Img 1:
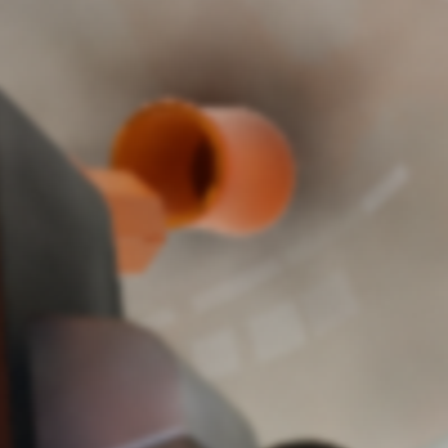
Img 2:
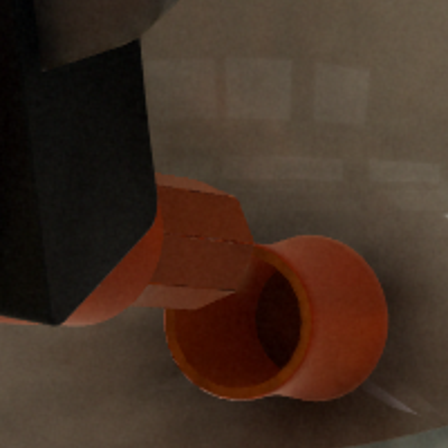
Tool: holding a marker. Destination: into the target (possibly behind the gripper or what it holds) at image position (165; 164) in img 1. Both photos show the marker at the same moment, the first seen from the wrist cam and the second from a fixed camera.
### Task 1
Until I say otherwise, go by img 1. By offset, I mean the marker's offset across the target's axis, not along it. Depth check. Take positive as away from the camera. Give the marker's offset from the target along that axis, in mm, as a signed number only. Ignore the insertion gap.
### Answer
-2.5
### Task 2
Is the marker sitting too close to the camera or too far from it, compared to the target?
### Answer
Too close
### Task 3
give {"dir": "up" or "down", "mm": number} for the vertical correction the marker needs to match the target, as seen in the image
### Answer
{"dir": "up", "mm": 8.2}
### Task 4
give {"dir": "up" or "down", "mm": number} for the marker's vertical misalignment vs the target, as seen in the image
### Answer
{"dir": "down", "mm": 8.2}
